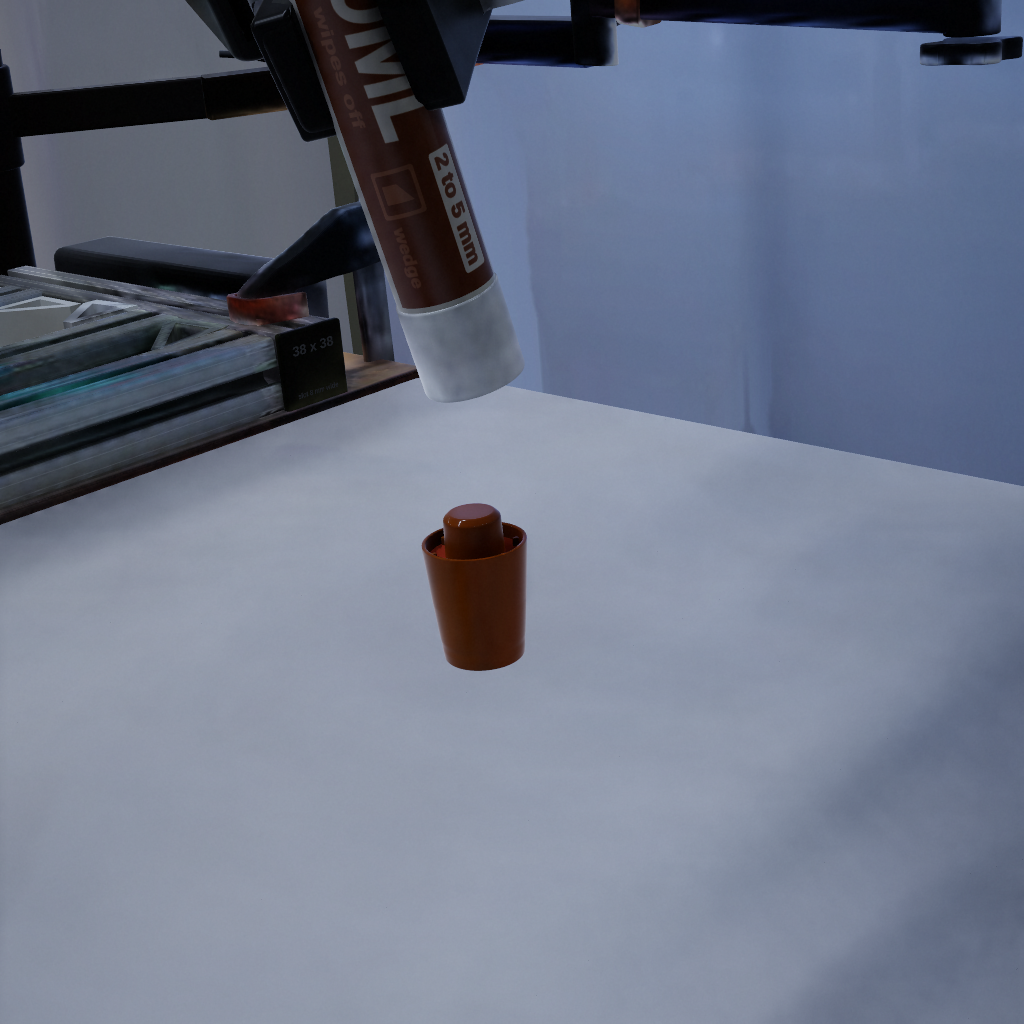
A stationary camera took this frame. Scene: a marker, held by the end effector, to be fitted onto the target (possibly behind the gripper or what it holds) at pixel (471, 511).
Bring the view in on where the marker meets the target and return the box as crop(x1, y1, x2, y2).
crop(310, 160, 760, 610)
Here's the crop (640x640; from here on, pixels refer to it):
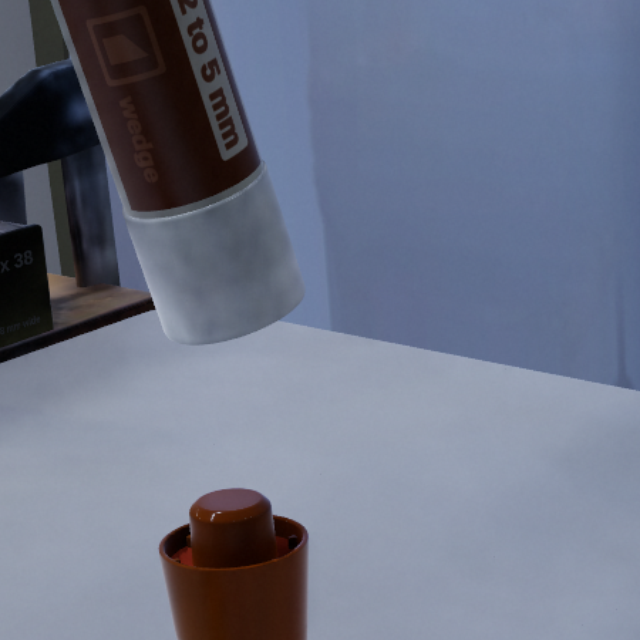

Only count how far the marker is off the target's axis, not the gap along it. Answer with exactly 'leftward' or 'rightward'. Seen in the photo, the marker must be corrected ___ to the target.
leftward

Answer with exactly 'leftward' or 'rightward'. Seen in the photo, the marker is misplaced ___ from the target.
rightward

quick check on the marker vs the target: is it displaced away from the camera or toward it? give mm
away from the camera, 1.2 mm

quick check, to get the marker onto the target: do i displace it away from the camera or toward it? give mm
toward the camera, 1.2 mm

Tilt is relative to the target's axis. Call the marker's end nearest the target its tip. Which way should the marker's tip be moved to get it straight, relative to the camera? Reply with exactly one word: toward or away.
toward

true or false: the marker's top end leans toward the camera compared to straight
true

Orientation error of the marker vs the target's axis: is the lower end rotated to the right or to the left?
right
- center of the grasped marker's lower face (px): x=235, y=311
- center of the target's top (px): x=229, y=499
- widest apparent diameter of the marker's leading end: 148 px
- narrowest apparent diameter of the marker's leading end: 54 px
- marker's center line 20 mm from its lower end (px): x=184, y=160
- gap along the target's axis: 23.7 mm
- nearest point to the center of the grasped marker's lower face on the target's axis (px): x=211, y=316
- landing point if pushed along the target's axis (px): x=252, y=493
